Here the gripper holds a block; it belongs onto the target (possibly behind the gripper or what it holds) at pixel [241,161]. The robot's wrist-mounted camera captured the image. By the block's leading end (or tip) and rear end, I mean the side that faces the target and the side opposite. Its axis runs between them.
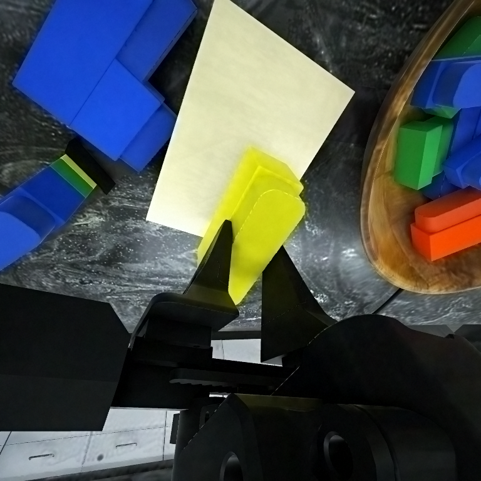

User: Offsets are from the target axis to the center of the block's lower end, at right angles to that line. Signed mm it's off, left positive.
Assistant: 16.0 mm
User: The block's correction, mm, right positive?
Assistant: 16.0 mm
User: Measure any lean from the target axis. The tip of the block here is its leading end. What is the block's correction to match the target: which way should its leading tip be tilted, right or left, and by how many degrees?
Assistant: Left, 3 degrees
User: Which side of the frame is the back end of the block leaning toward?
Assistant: Left
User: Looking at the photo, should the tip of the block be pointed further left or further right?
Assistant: It should be pointed further left.
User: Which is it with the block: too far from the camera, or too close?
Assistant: Too far from the camera, 26.5 mm.
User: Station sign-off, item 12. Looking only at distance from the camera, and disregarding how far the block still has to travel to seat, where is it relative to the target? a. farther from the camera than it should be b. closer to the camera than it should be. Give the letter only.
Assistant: a
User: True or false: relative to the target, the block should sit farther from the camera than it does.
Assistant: False
